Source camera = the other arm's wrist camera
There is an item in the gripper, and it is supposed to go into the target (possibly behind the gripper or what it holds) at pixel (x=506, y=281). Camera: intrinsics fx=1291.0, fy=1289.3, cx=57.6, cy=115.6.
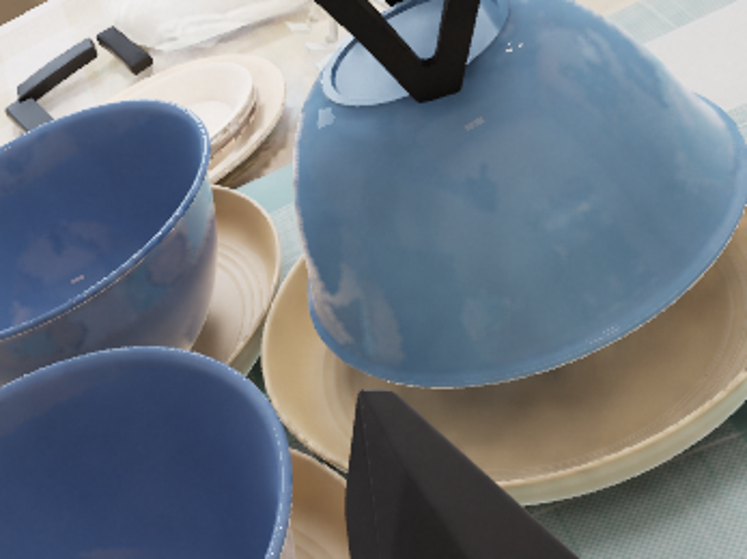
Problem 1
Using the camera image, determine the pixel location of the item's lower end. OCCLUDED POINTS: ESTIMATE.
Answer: (511, 222)

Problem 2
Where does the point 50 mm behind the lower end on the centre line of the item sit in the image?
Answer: (456, 122)

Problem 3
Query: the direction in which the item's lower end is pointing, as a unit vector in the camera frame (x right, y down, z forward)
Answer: [0.53, 0.77, 0.36]

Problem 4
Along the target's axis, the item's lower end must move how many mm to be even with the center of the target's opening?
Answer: 12 mm

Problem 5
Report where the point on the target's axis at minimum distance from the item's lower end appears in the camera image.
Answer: (496, 258)

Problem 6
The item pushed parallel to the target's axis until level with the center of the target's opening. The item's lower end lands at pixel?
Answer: (521, 245)

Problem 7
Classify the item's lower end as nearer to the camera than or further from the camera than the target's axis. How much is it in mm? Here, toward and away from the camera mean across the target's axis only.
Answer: Further, 18 mm
